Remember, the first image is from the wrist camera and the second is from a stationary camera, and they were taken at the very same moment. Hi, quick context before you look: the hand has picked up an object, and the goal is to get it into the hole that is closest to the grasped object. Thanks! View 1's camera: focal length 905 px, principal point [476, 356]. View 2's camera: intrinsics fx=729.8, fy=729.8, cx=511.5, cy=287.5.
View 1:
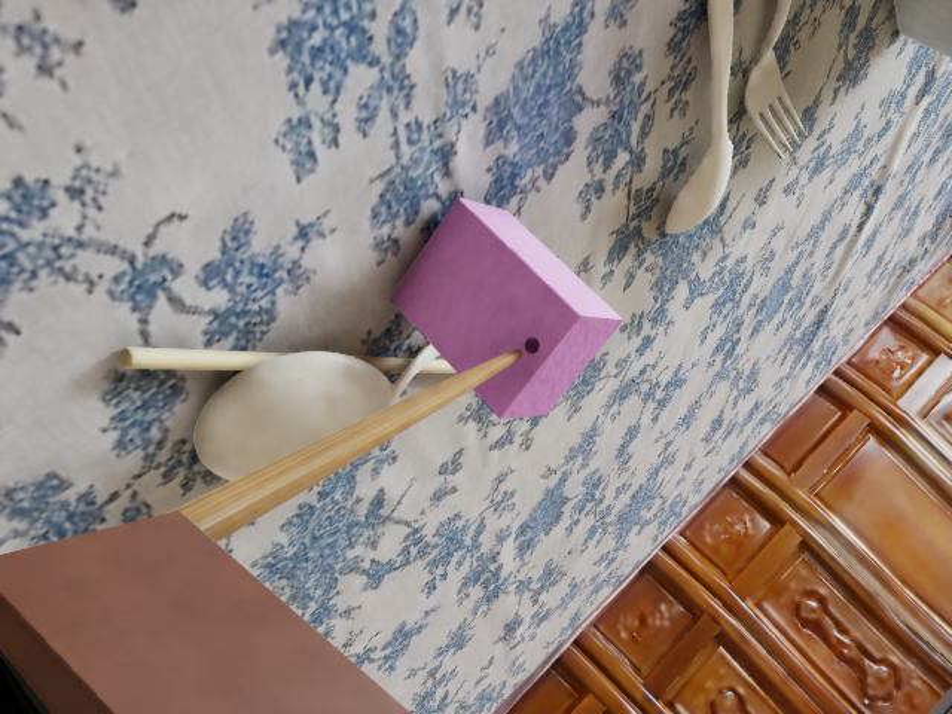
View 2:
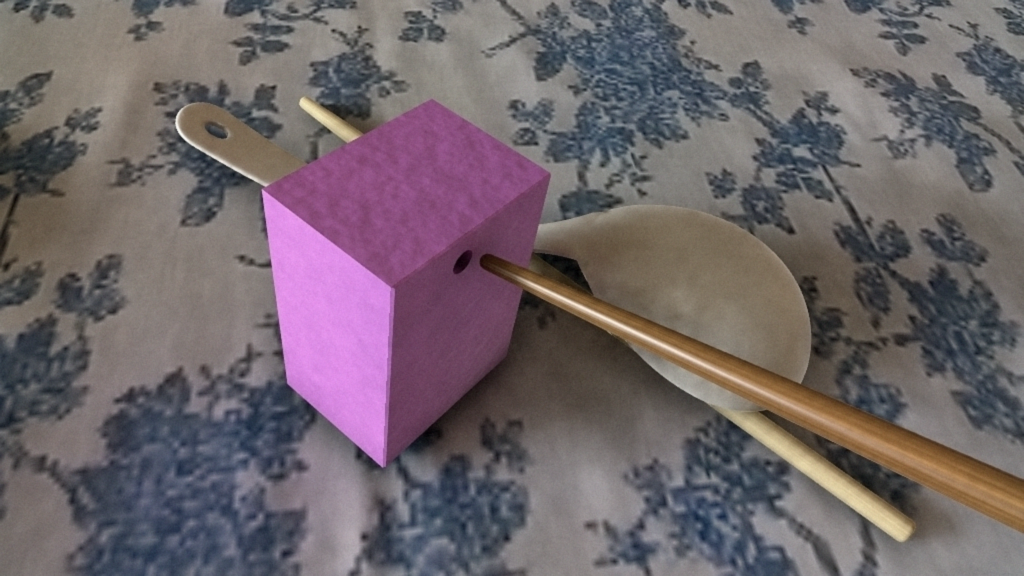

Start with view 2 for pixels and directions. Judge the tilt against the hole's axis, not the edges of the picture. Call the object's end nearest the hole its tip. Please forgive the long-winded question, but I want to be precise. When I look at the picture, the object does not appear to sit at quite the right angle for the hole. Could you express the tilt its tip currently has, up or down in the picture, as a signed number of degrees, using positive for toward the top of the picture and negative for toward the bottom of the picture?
-8°
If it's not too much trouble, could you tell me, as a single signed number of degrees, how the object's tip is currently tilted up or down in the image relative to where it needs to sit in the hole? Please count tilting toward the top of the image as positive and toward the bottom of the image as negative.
-8°
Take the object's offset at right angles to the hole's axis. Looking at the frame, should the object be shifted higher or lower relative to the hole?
Lower
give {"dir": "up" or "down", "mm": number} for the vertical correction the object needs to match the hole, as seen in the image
{"dir": "down", "mm": 2.5}
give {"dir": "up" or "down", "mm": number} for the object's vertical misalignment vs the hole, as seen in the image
{"dir": "up", "mm": 2.5}
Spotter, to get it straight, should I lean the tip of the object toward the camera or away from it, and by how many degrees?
Toward the camera, 14°
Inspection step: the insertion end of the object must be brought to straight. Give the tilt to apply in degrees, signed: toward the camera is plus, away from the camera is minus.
14°
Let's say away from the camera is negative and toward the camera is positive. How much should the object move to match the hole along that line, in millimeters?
+3.7 mm
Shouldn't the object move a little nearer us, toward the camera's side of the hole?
Yes
